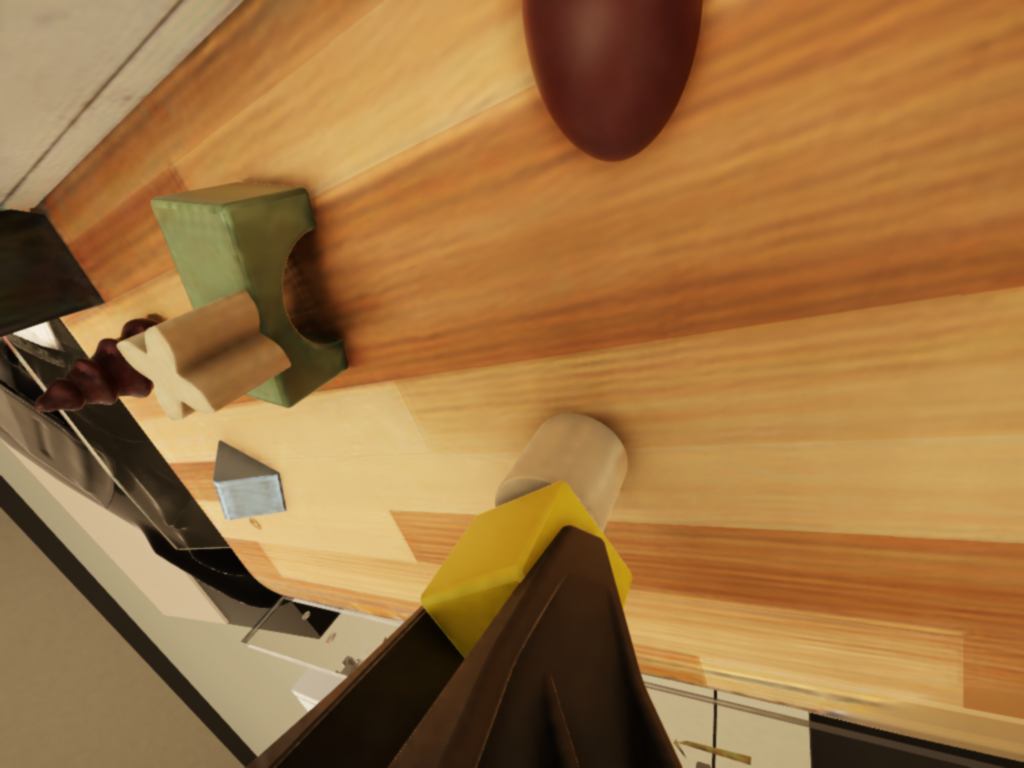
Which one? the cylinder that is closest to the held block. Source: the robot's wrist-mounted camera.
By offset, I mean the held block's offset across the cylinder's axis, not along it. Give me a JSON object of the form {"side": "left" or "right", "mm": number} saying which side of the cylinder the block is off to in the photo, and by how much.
{"side": "right", "mm": 4.0}

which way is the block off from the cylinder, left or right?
right

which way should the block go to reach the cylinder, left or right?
left

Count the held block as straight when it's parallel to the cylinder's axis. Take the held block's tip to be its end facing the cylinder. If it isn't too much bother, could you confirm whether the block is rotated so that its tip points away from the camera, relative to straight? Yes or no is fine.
Yes
